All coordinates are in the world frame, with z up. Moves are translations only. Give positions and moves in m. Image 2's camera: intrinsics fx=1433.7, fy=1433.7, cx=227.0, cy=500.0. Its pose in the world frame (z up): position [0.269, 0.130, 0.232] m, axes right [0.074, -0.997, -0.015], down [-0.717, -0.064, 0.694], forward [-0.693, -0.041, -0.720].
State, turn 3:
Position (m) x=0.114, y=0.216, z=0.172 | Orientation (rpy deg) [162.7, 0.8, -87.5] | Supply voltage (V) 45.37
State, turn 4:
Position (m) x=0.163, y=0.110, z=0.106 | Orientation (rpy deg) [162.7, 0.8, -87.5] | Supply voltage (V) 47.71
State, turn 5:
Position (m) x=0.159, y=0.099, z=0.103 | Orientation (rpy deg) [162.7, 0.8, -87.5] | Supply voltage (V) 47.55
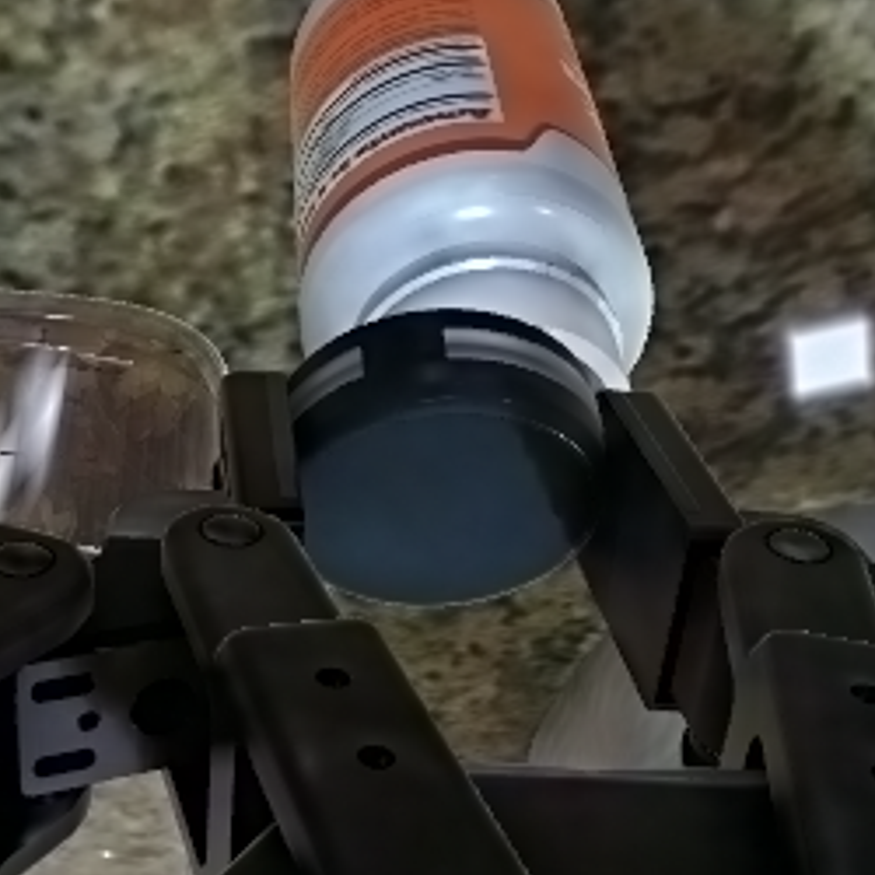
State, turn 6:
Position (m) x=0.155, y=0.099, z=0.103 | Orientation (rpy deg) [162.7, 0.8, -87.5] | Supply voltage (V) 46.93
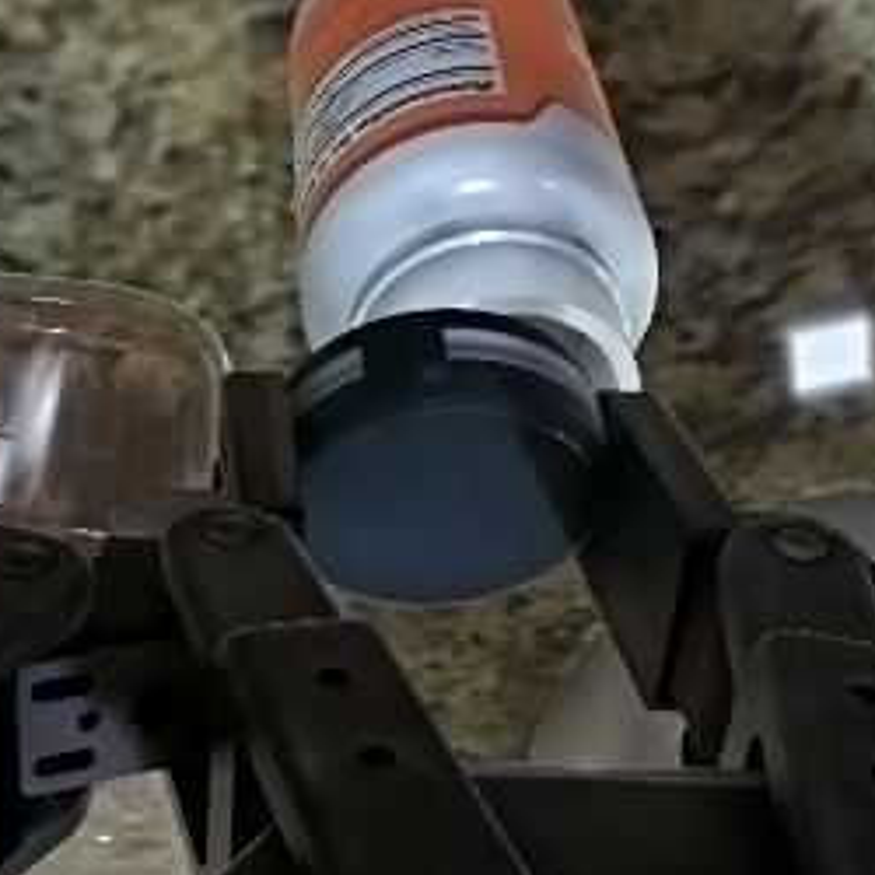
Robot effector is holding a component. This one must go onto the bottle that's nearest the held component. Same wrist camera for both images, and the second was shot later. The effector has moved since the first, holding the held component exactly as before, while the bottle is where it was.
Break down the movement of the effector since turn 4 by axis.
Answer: x=-0.008, y=-0.011, z=-0.003
